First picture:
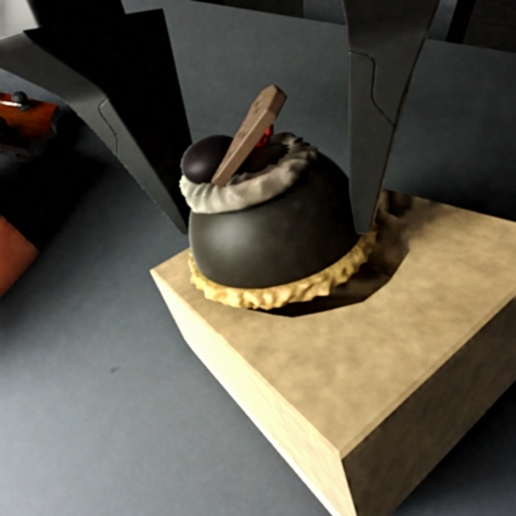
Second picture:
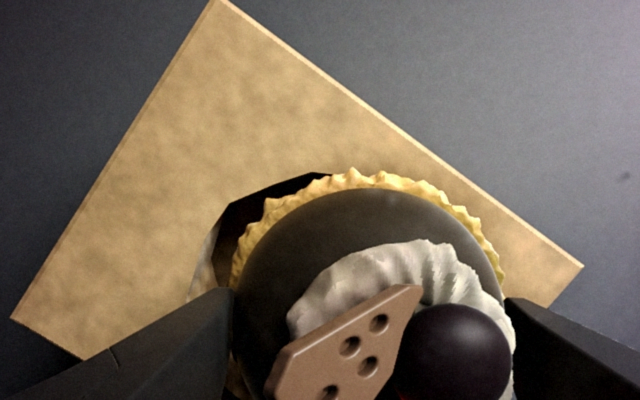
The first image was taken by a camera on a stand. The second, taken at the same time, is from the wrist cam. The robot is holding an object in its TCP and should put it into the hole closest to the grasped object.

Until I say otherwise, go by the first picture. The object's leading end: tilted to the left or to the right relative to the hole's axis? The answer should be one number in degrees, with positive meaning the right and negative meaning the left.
0

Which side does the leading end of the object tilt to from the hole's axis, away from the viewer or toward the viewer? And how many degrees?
1 deg away

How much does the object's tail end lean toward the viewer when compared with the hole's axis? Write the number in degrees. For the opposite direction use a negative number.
1

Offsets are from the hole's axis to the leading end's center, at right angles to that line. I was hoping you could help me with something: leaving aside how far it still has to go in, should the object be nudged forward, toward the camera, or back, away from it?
forward
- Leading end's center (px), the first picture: [282, 249]
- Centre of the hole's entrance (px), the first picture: [309, 249]
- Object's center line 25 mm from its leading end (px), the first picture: [263, 185]
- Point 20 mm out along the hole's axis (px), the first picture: [298, 199]
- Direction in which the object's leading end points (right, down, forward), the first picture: [0.26, 0.79, 0.55]
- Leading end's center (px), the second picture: [360, 301]
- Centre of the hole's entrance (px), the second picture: [322, 307]
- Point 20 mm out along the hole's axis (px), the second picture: [324, 350]
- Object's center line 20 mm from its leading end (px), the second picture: [370, 343]
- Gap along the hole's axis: 2.6 mm
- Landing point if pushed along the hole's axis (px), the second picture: [359, 296]
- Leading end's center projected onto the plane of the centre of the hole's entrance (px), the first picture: [283, 255]
